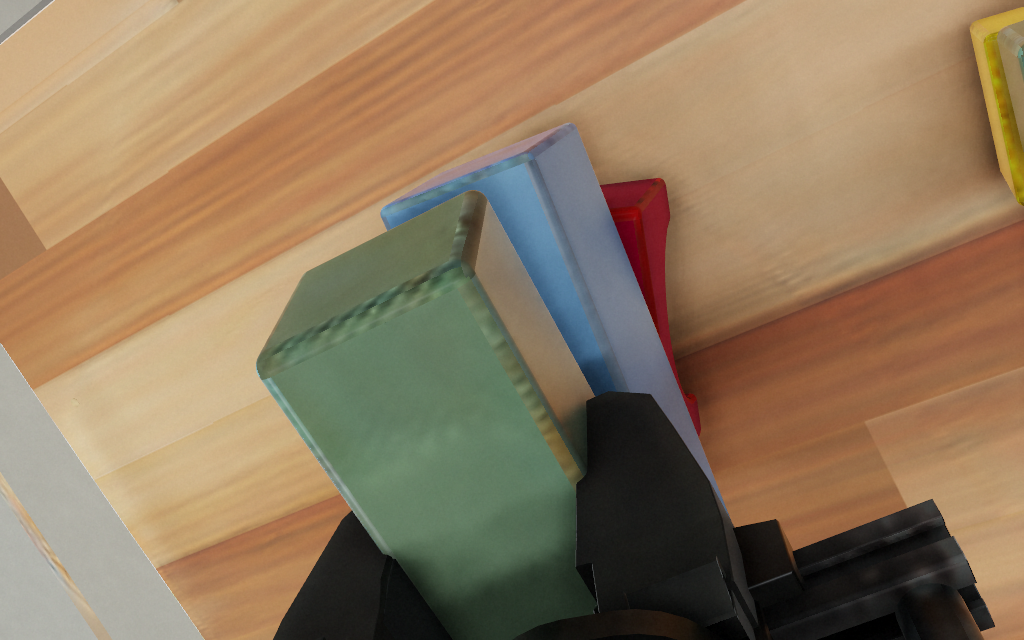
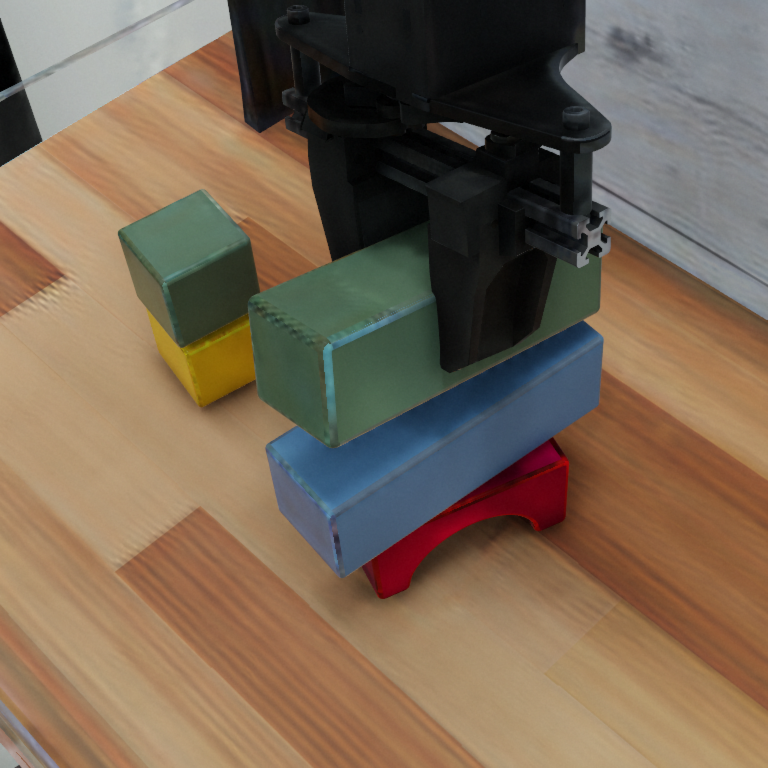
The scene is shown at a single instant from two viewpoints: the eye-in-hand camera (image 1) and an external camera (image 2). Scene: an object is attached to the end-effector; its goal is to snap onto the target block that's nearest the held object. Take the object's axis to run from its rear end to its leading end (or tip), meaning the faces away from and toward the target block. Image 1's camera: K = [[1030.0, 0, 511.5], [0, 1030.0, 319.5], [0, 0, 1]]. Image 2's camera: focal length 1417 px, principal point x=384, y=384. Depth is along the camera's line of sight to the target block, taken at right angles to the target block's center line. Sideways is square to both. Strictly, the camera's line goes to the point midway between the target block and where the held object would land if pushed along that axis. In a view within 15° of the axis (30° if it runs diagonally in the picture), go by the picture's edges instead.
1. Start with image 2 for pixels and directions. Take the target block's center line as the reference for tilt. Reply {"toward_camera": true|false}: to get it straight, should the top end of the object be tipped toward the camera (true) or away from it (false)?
{"toward_camera": true}

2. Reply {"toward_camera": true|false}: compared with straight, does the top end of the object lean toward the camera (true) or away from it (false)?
{"toward_camera": false}

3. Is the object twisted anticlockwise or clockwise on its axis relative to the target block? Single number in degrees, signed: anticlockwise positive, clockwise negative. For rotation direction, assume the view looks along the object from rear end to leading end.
2

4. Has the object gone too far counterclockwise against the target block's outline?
Yes

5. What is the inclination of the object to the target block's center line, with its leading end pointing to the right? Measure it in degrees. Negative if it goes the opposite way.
-1

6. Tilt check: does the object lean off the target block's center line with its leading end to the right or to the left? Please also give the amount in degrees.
left, 1°

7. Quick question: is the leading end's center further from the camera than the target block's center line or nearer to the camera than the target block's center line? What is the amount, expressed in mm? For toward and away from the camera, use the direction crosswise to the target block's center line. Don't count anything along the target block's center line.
nearer, 0.4 mm

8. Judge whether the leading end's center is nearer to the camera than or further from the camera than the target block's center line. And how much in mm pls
nearer, 0.4 mm
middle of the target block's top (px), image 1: x=552, y=423
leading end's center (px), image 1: x=527, y=460
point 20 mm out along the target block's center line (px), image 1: x=517, y=480
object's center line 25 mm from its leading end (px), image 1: x=524, y=562
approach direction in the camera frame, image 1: [0.30, -0.34, 0.89]
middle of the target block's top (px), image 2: x=436, y=389
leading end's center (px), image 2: x=435, y=355
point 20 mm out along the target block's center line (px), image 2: x=433, y=337
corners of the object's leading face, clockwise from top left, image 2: x=255, y=400, x=521, y=273, x=602, y=313, x=331, y=454
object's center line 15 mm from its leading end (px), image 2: x=432, y=303
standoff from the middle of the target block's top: 13.5 mm
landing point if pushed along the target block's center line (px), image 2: x=437, y=390
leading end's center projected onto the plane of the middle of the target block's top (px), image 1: x=550, y=423
